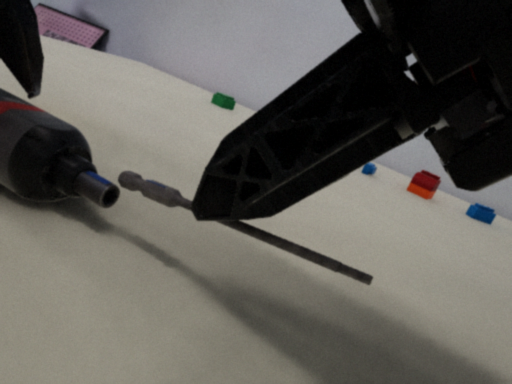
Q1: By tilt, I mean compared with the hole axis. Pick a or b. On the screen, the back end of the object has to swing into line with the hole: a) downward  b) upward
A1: a
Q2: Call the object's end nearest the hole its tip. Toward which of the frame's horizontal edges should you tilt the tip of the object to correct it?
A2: Toward the top edge
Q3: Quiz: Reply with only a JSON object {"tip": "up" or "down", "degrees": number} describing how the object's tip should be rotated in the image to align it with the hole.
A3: {"tip": "up", "degrees": 5.0}
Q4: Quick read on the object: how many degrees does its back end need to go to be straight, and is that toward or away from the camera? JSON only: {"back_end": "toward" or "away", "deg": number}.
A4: {"back_end": "away", "deg": 3.7}
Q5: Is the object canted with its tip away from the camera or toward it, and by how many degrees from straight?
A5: Tip away from the camera, 3.7°
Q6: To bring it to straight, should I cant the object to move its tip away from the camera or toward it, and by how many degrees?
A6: Tip toward the camera, 3.7°
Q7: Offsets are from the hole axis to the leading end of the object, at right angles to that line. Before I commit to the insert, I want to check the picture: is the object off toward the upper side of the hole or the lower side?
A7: It's off toward the upper side in the picture.
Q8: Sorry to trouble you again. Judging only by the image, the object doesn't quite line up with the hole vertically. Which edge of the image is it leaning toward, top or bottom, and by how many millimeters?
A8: Top, 9 mm
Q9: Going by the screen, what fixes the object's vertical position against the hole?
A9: Bring it lower
